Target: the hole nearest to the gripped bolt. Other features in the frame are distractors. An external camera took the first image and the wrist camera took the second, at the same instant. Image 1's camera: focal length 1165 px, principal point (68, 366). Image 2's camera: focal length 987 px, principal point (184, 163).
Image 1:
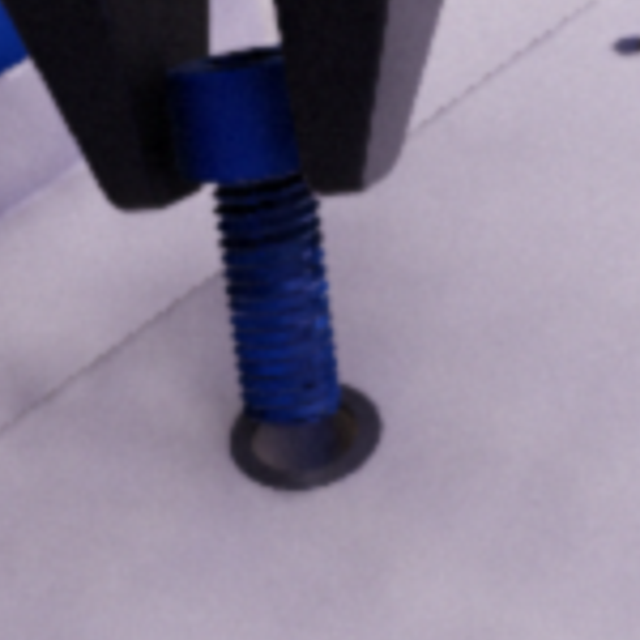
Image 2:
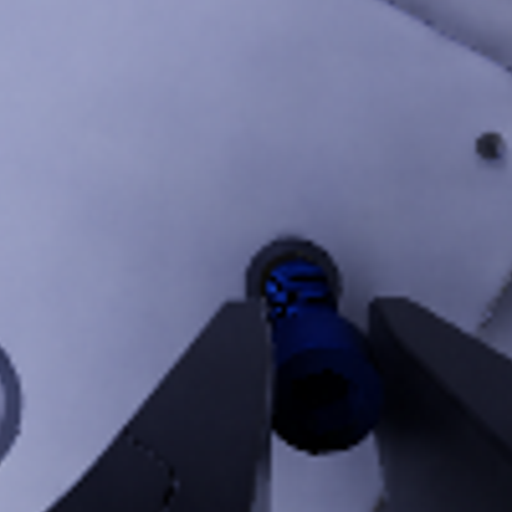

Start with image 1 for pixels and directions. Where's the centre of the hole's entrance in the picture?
(303, 432)
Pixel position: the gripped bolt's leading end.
(291, 408)
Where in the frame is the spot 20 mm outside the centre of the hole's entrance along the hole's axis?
(256, 243)
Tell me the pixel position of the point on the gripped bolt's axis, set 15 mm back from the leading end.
(269, 231)
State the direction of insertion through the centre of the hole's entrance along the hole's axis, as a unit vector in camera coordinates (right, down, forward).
[0.30, 0.72, 0.62]
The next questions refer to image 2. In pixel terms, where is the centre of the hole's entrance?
(292, 285)
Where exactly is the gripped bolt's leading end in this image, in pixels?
(297, 286)
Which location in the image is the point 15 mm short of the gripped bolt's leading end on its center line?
(309, 340)
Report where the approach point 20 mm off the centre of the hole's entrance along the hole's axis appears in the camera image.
(299, 292)
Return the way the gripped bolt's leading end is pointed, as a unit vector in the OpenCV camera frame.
[0.01, -0.29, 0.96]
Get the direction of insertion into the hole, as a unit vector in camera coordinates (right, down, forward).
[0.07, 0.08, 0.99]
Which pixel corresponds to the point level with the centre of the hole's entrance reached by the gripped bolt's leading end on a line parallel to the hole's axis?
(296, 285)
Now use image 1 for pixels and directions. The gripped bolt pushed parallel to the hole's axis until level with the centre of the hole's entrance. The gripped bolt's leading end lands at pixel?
(298, 432)
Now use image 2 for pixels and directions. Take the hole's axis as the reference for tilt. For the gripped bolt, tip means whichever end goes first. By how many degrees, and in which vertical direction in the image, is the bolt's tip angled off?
22° up
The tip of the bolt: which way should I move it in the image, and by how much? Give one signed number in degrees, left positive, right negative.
-3°
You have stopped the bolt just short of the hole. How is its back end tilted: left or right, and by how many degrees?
Right, 3°
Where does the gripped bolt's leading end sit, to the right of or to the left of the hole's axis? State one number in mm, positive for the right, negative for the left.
0
